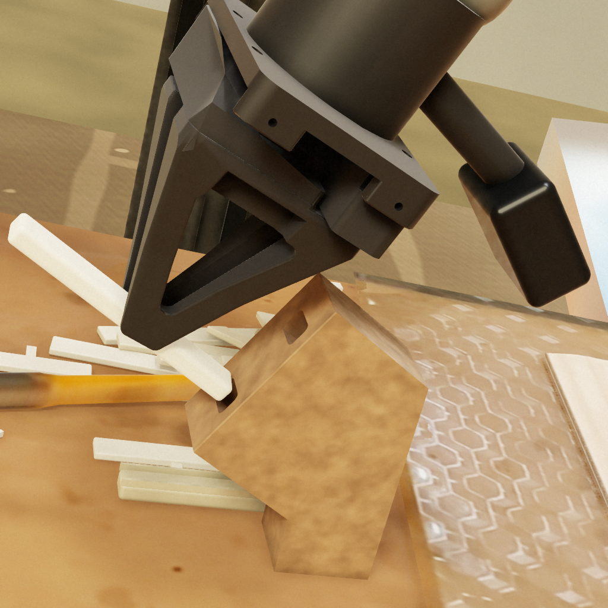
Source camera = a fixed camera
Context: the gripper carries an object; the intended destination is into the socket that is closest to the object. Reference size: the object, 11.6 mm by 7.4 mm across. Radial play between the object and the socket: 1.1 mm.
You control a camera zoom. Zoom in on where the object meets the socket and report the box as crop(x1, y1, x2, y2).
crop(160, 310, 270, 420)
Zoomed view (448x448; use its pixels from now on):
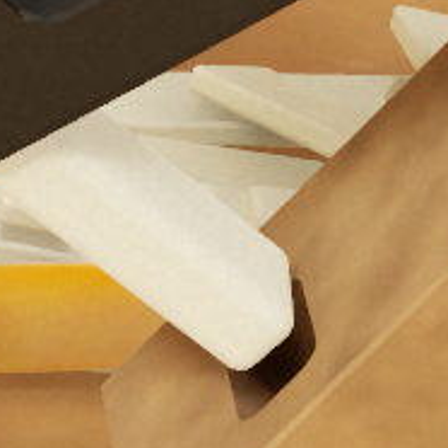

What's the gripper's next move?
Twist the object 6 degrees counterclockwise, as seen from its tail end. Move the object 2.0 mm down in the image and 0.8 mm closer to the camera. Then guide it straight in.

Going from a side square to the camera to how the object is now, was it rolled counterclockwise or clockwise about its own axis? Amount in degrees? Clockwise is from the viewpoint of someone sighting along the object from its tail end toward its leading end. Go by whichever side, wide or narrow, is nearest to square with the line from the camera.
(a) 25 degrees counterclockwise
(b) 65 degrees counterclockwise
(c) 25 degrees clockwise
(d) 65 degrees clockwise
c

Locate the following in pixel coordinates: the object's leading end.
x=269, y=318

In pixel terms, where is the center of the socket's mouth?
x=269, y=348

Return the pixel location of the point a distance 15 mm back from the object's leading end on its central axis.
x=140, y=218

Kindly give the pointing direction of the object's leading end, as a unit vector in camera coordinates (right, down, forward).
[0.69, 0.58, 0.44]

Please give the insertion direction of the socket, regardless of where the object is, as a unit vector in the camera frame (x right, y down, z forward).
[0.70, 0.57, 0.43]

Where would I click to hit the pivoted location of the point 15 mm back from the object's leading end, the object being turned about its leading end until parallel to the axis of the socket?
x=138, y=219

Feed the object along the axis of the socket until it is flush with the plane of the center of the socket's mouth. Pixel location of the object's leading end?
x=281, y=327

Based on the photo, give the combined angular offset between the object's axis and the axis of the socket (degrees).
1
